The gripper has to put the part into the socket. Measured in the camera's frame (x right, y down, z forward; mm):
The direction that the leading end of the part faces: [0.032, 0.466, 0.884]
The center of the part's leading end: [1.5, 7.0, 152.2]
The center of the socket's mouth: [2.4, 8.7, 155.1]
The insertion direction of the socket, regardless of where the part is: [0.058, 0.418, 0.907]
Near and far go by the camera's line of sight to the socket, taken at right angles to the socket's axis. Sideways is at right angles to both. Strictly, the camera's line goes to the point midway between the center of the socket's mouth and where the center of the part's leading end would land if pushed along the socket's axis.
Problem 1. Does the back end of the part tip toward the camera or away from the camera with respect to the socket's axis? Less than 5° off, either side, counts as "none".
none
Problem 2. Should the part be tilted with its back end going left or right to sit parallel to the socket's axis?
left
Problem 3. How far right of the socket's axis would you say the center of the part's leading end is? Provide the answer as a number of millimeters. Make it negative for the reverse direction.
-0.6
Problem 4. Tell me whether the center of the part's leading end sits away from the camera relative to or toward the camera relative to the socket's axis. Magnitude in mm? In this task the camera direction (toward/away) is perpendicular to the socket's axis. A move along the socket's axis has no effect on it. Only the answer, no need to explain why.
0.4 mm away
